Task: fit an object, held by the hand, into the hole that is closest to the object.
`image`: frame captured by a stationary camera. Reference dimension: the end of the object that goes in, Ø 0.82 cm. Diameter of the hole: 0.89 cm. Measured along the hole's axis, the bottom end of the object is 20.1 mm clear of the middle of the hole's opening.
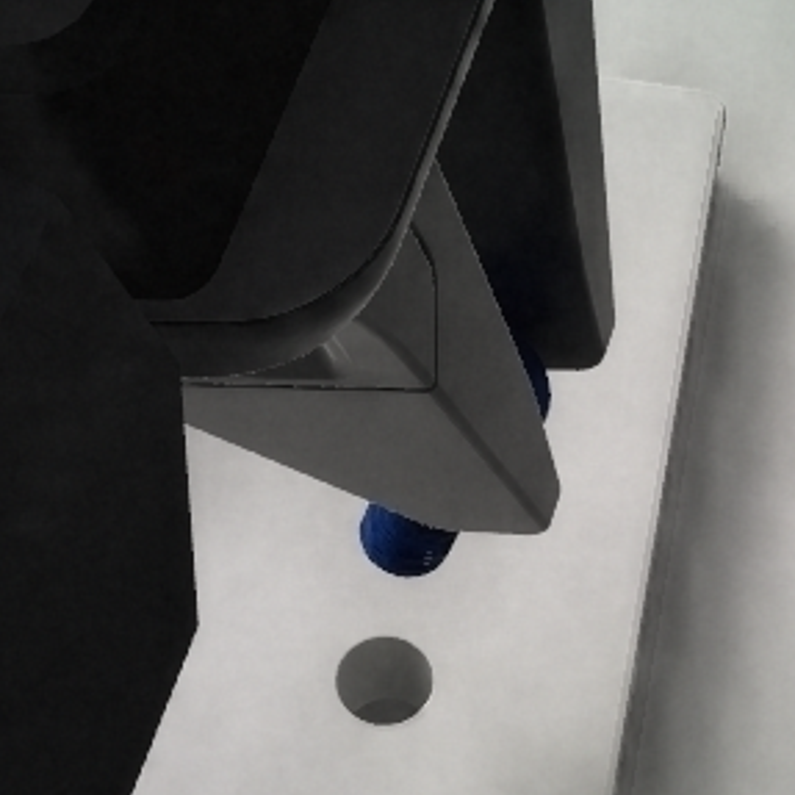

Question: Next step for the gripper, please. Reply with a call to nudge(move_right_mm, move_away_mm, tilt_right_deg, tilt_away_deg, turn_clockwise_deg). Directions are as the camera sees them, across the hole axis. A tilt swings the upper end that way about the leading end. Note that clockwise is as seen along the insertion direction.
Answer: nudge(-2.5, -4.5, -13, 3, 0)
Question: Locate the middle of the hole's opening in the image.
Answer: (384, 680)
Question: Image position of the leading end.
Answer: (404, 536)
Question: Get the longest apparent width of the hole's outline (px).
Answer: 95 px
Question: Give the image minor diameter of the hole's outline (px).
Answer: 85 px
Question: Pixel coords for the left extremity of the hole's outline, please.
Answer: (336, 682)
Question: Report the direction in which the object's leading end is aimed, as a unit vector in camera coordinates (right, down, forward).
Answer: [-0.20, 0.41, 0.89]
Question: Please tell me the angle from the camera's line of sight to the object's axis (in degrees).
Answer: 28°
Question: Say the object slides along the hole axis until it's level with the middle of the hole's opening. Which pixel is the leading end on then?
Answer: (408, 636)
